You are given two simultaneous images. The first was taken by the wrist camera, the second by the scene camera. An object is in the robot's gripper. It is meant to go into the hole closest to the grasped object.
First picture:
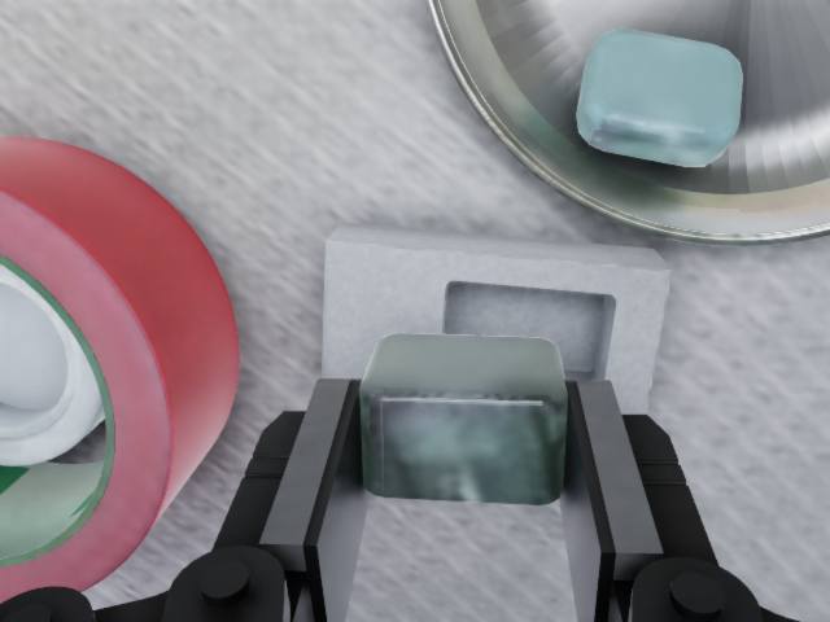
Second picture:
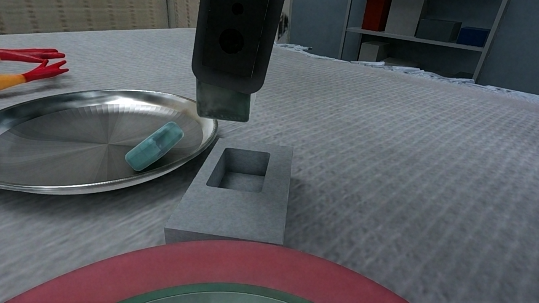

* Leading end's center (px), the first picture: (467, 380)
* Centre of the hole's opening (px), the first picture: (525, 340)
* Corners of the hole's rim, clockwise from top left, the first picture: (446, 279), (617, 295), (601, 398), (437, 382)
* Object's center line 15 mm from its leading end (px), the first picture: (463, 419)
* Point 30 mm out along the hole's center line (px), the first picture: (531, 396)
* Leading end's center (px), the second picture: (229, 108)
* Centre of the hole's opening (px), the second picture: (241, 167)
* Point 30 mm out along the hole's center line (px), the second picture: (243, 107)
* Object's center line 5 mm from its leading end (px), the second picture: (229, 96)
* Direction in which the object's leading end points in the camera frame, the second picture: [-0.09, 0.88, 0.47]
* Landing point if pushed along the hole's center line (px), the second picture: (228, 180)
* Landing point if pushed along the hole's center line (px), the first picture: (471, 320)
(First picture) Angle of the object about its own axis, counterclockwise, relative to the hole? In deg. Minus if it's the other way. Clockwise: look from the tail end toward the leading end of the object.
4
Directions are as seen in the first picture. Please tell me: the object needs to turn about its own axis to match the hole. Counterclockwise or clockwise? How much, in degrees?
4° clockwise
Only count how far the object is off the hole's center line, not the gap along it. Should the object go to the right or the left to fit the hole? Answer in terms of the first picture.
It should go to the right.
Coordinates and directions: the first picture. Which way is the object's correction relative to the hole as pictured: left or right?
Right
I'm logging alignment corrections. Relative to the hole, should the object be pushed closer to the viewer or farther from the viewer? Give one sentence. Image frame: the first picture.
It should be pushed farther from the viewer.
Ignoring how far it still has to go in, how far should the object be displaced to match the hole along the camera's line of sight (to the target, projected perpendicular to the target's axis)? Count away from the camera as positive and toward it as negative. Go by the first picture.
+4.9 mm
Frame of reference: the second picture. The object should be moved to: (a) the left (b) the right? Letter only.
b
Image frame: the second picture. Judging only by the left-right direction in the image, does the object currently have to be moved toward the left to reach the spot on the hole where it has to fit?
No
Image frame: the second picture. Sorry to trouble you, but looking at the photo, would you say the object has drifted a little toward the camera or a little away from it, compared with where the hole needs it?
toward
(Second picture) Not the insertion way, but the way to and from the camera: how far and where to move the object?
11.1 mm farther from the camera
